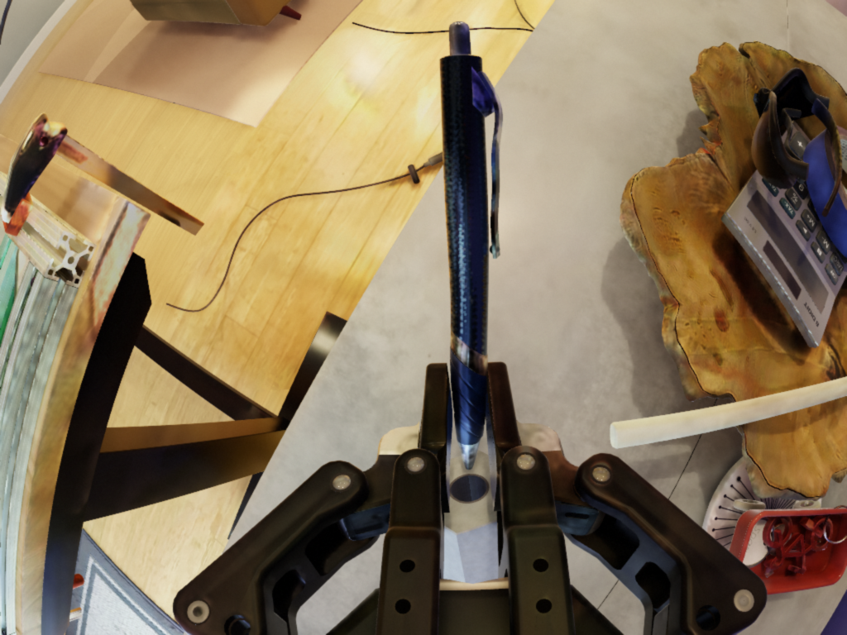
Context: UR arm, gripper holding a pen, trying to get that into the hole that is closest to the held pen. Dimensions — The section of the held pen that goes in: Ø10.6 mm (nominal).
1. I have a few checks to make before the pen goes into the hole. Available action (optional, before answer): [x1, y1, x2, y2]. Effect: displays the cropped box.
[370, 340, 550, 520]
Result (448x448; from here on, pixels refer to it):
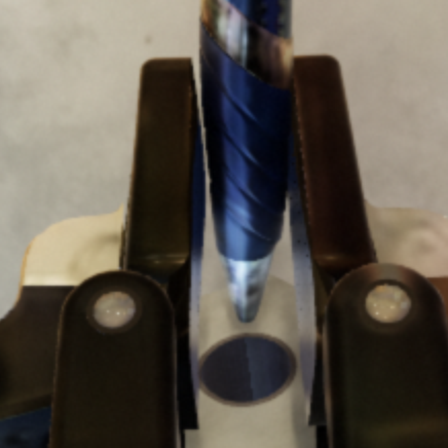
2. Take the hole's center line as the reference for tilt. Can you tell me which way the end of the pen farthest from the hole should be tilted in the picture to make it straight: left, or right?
Left
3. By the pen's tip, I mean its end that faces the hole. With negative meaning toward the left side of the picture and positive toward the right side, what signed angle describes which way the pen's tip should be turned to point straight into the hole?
+6°
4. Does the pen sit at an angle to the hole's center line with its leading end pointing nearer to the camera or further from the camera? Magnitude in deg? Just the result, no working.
1° further
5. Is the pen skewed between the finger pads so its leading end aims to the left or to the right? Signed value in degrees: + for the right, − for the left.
-1
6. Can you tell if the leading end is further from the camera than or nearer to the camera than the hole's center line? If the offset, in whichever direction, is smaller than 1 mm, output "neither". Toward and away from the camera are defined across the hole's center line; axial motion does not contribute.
Further
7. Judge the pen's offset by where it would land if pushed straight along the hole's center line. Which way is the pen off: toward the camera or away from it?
Away from the camera, 7 mm.
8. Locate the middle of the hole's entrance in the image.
[245, 368]
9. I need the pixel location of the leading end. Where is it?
[246, 316]
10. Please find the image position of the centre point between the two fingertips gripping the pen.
[244, 108]
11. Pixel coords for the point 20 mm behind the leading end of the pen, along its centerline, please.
[247, 214]
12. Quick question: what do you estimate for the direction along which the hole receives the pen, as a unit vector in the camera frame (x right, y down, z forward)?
[0.16, 0.91, 0.39]
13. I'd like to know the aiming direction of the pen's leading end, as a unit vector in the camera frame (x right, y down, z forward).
[0.05, 0.91, 0.41]
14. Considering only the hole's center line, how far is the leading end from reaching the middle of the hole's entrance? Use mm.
4 mm
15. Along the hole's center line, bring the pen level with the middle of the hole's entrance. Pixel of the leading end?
[248, 335]
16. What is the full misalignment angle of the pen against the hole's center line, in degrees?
6
